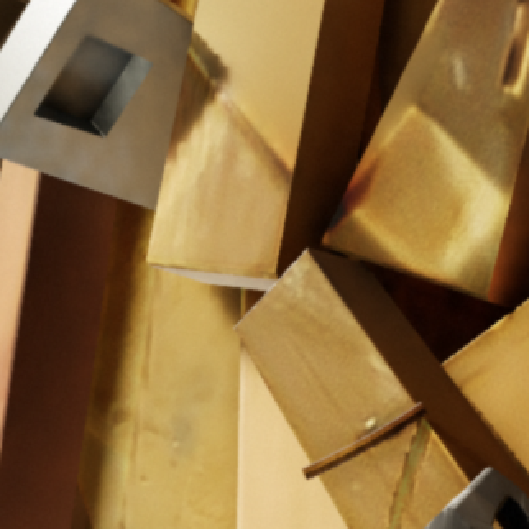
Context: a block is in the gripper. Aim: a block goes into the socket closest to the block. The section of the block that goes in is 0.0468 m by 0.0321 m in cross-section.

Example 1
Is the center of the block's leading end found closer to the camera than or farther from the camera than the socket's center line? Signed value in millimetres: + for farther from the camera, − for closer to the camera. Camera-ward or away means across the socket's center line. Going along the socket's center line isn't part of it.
9.3
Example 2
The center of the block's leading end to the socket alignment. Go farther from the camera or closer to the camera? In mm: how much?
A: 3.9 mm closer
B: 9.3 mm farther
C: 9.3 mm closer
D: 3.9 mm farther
C
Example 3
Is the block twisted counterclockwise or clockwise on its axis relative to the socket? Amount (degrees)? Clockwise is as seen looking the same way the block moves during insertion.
0°
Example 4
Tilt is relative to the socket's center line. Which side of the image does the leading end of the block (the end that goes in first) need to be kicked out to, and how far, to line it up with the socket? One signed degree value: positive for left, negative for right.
8°
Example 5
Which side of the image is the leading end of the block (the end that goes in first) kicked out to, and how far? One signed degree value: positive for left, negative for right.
-8°
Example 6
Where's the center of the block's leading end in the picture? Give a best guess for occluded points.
(300, 294)
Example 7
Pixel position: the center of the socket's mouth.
(96, 88)
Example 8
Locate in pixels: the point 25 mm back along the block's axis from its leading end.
(330, 341)
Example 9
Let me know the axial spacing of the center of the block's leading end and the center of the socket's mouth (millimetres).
152.2
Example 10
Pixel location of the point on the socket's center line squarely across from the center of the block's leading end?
(276, 295)
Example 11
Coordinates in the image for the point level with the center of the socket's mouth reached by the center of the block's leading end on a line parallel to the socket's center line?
(121, 94)
